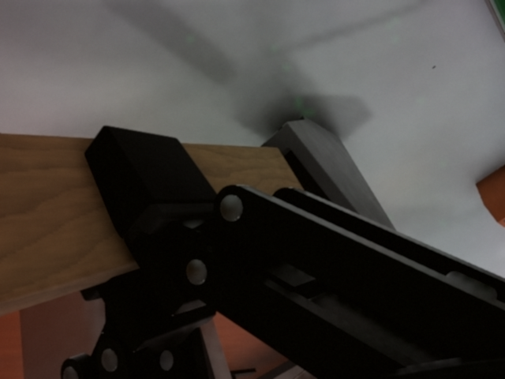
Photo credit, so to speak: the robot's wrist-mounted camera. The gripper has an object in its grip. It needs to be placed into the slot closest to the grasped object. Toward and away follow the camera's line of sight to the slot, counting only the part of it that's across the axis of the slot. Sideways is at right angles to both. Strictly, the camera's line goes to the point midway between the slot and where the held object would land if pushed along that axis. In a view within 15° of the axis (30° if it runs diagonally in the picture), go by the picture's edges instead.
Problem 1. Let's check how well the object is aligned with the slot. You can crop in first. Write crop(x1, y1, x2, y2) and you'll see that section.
crop(190, 120, 390, 320)
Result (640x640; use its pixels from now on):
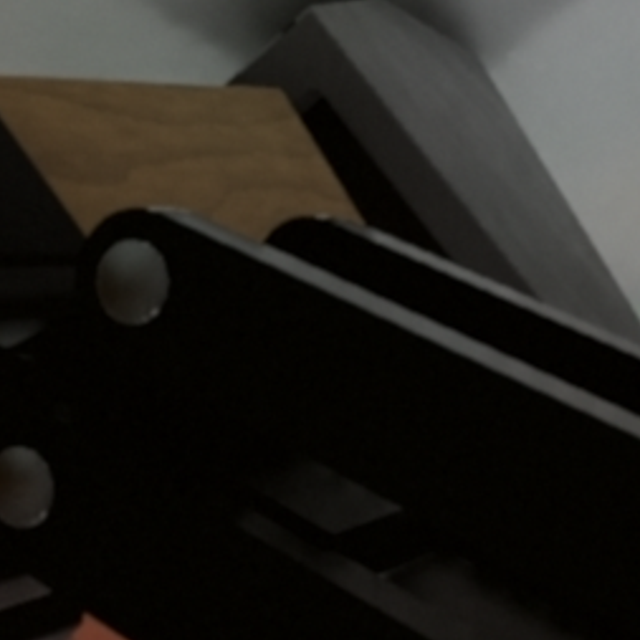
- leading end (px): (314, 200)
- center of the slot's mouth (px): (357, 200)
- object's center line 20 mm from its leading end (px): (229, 211)
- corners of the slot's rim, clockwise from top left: (257, 133), (314, 83), (461, 270), (399, 316)
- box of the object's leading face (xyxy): [230, 85, 402, 317]
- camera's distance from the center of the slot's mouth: 16.0 cm
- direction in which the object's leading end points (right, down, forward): [0.46, -0.06, 0.89]
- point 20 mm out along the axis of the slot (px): (292, 234)
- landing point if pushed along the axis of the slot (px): (351, 182)
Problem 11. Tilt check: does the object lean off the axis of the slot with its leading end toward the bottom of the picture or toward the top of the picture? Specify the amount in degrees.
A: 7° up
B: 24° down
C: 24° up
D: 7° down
D
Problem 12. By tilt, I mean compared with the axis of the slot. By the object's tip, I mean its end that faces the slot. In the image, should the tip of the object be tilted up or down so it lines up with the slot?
up
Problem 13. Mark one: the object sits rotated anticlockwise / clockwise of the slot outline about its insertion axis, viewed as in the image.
clockwise
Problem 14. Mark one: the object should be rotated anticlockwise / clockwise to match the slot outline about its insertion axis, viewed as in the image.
anticlockwise
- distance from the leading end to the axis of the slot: 2.1 mm
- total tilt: 7°
